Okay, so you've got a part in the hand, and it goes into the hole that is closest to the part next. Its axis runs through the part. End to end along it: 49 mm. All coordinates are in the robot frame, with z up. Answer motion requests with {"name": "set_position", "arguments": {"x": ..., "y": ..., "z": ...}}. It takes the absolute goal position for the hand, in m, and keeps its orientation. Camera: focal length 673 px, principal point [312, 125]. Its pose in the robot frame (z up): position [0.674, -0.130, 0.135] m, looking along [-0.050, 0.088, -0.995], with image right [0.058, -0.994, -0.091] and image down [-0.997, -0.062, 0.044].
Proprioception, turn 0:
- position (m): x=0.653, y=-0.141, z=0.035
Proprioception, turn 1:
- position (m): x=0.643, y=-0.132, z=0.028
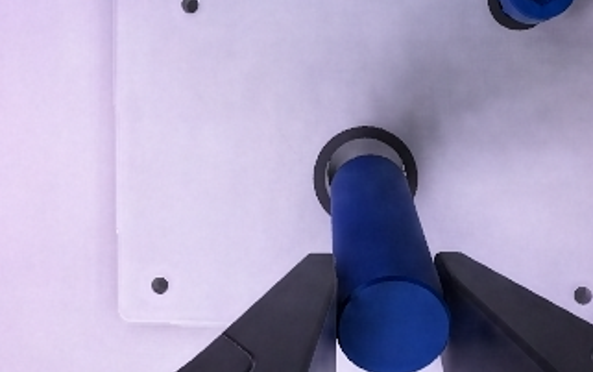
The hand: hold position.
{"name": "set_position", "arguments": {"x": 0.643, "y": -0.132, "z": 0.028}}
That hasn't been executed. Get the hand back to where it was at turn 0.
{"name": "set_position", "arguments": {"x": 0.653, "y": -0.141, "z": 0.035}}
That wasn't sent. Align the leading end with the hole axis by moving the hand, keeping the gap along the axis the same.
{"name": "set_position", "arguments": {"x": 0.645, "y": -0.131, "z": 0.028}}
